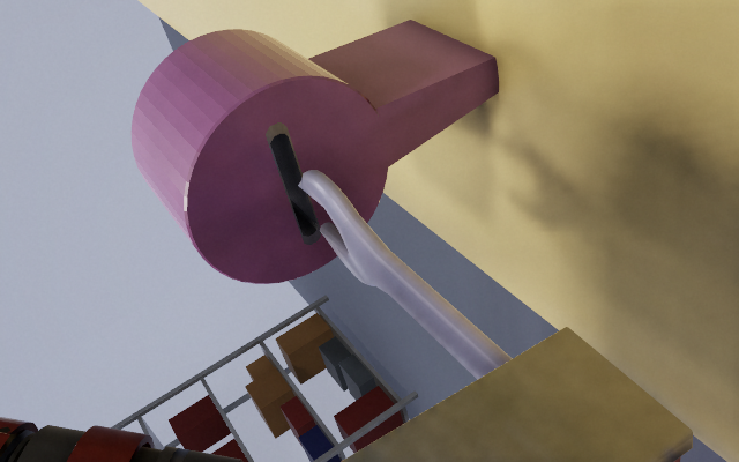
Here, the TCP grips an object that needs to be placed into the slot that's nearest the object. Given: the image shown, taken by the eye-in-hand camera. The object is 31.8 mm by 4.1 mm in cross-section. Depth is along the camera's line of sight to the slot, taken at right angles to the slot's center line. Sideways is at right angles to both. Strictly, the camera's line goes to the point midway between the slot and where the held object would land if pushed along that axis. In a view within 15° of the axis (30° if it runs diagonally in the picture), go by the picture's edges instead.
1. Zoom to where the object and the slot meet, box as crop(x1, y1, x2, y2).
crop(220, 0, 680, 460)
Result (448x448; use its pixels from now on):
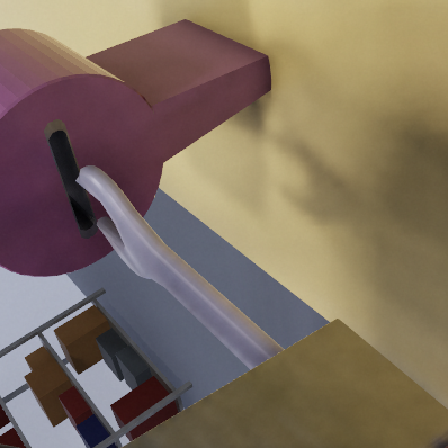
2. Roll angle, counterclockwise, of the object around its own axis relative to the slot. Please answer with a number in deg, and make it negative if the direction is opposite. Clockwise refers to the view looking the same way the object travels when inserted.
4
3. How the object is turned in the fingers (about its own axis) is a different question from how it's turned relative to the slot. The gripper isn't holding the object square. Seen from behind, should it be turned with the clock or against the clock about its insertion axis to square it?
It should be turned with the clock.
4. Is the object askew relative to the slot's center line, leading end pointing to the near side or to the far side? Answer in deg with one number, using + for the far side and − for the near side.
5
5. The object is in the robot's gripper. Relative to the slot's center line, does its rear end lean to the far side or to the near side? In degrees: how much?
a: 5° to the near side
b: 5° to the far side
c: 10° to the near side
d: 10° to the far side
a
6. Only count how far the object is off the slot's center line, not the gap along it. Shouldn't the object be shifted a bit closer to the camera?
Yes
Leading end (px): (90, 197)
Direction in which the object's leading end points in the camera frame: [-0.49, -0.43, 0.76]
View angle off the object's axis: 36°
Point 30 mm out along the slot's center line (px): (133, 238)
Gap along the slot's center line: 3.7 mm
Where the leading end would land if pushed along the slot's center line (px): (83, 190)
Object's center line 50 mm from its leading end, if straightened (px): (204, 301)
